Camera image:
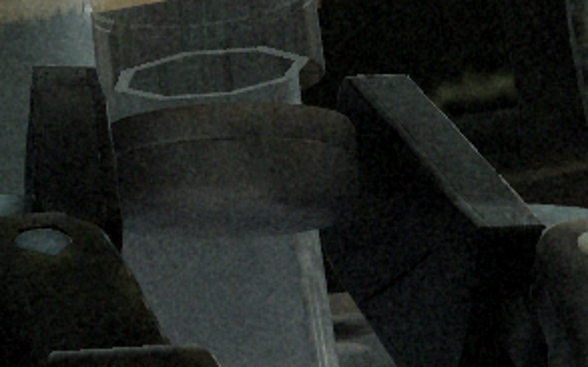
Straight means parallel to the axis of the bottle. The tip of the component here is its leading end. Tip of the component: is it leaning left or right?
Right.
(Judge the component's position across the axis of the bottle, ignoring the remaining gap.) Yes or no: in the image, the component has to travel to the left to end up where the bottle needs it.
Yes
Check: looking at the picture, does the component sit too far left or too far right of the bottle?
Too far right
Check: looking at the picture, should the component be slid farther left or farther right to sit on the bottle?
Farther left
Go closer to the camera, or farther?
Farther.
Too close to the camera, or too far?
Too close.
